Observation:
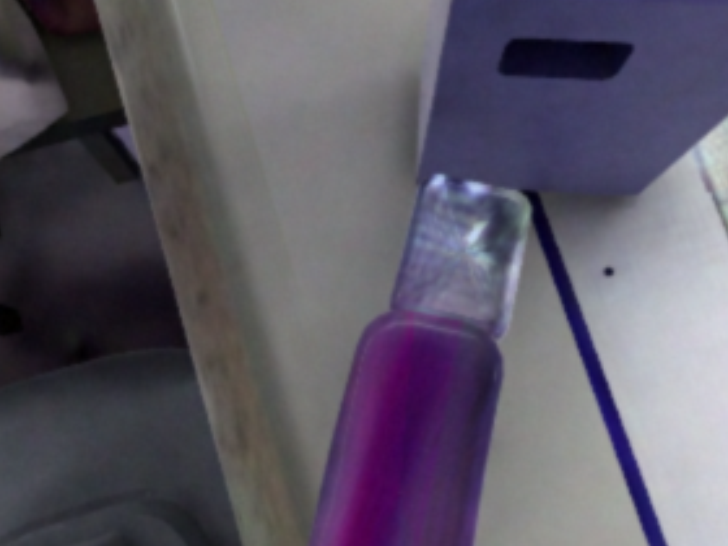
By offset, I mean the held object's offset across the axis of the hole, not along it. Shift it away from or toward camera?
Toward
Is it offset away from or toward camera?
Away
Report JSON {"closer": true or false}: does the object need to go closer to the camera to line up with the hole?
{"closer": true}
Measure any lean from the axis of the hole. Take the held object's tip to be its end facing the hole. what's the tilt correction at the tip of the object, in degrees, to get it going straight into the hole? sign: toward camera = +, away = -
+8°
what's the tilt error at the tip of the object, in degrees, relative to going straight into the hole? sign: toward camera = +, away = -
-8°
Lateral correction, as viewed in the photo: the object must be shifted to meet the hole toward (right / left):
Right
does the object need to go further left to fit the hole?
no
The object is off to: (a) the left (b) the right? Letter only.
a
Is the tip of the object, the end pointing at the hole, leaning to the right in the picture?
Yes
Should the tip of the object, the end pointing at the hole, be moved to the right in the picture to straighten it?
No
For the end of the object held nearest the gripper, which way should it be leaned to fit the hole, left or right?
right
